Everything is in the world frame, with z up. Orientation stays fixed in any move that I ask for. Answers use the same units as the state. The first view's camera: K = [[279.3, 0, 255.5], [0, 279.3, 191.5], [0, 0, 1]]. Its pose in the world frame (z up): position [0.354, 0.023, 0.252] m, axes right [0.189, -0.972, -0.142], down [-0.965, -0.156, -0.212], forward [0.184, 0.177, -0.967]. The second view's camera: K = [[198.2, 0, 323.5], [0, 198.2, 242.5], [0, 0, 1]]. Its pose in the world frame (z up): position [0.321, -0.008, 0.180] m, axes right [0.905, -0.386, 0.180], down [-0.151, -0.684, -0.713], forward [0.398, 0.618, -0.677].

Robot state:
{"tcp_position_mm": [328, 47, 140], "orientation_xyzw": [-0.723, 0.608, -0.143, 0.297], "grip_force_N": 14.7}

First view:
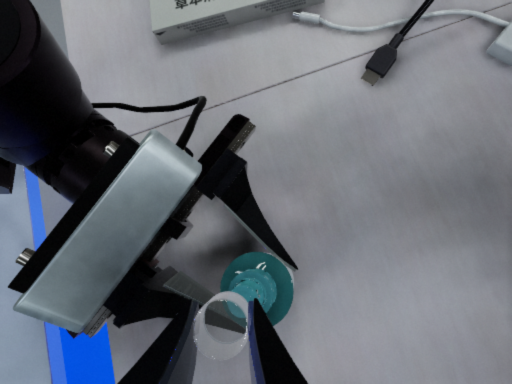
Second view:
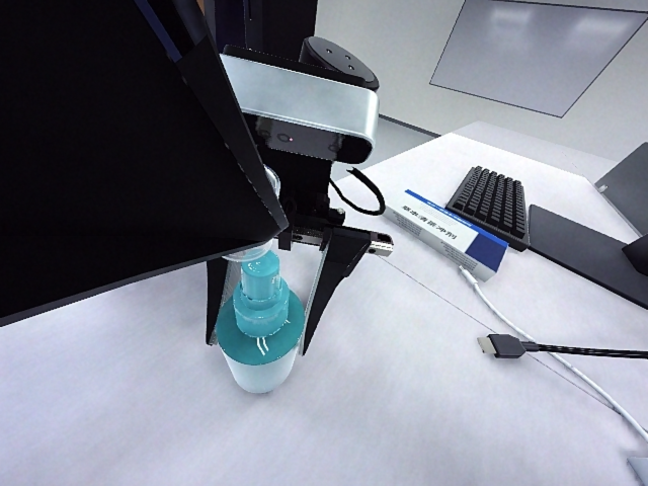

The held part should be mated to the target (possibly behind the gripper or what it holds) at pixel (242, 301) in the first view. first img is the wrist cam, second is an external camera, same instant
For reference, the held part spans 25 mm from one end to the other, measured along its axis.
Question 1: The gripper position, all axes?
[328, 47, 140]
